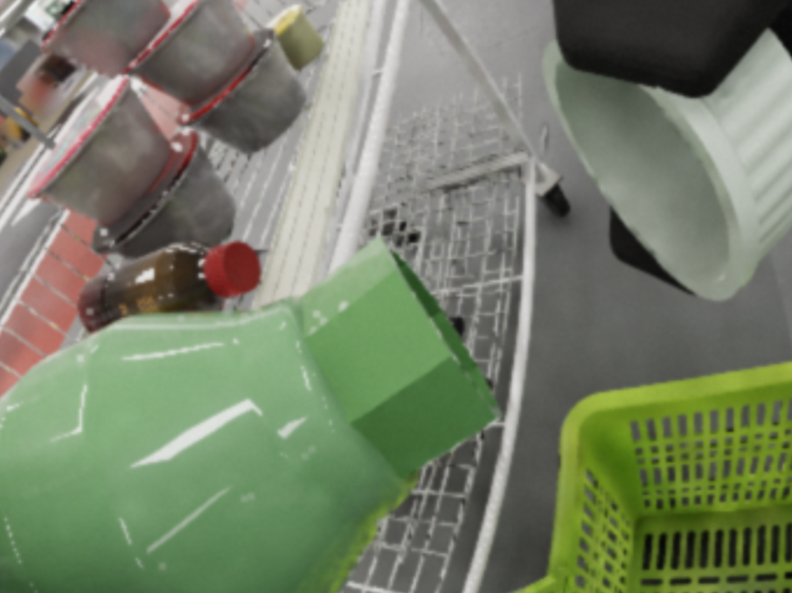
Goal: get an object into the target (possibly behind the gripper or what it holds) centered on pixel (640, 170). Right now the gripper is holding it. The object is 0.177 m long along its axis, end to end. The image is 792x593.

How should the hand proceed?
Move the object 7.2 mm nearer to the camera. Then guide it straight in.
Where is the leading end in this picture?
[446, 327]
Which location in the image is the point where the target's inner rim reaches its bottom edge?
[713, 283]
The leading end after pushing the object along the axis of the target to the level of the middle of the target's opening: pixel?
[624, 183]
